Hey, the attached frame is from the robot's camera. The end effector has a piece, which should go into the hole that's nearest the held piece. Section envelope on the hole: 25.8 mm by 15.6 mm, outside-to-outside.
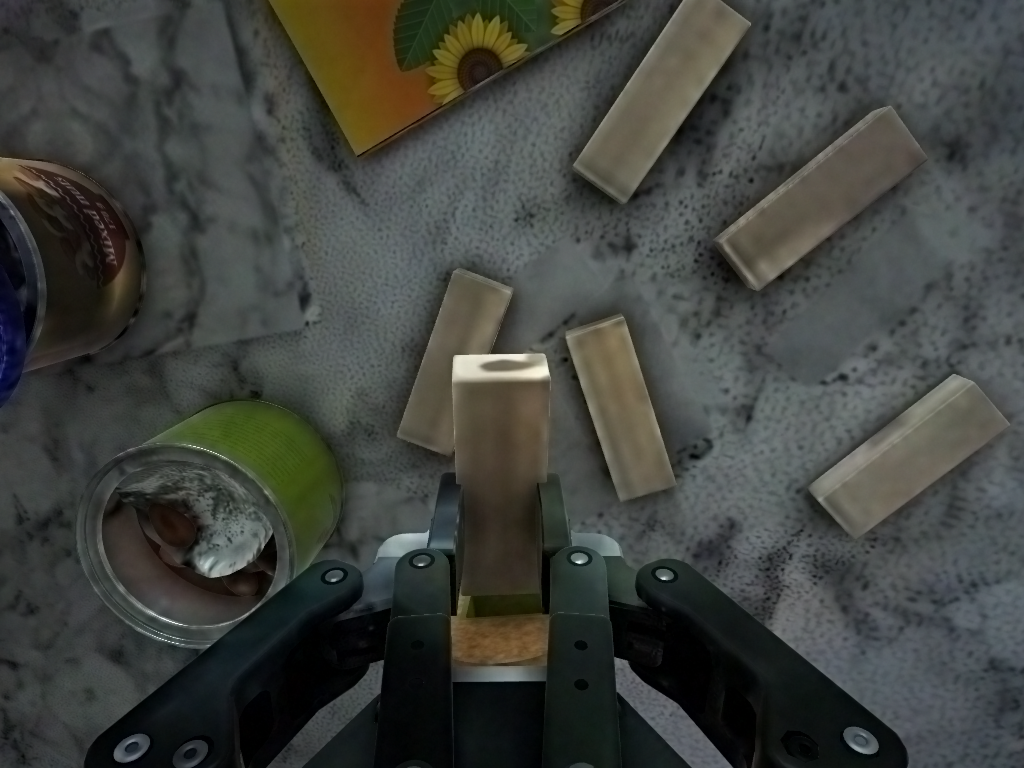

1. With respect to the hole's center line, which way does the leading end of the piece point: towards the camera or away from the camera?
away
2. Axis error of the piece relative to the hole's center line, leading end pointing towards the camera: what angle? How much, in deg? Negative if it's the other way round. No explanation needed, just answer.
-16
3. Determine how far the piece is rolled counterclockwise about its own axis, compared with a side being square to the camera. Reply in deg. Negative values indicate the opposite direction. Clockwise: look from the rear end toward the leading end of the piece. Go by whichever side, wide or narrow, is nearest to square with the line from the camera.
2
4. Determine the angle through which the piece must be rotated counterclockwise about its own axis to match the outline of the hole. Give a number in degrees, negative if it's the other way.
-6
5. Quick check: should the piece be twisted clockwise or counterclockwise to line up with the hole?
clockwise
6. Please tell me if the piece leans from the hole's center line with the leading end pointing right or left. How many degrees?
6° left
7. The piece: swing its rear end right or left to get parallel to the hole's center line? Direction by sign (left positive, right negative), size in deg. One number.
6
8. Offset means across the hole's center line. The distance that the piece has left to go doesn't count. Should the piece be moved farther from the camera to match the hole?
Yes
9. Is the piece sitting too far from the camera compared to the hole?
No
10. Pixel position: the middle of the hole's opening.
(506, 602)
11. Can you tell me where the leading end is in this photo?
(500, 578)
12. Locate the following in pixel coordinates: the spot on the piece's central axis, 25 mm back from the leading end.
(500, 516)
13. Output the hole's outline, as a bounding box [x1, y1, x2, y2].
[465, 587, 545, 618]
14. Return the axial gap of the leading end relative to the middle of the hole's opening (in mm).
14.7
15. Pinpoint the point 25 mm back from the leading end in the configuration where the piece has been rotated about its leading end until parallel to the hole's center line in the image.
(490, 504)
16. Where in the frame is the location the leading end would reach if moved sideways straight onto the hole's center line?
(501, 562)
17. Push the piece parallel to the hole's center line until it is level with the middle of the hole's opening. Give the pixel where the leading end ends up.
(506, 619)
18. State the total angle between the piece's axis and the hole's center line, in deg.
17
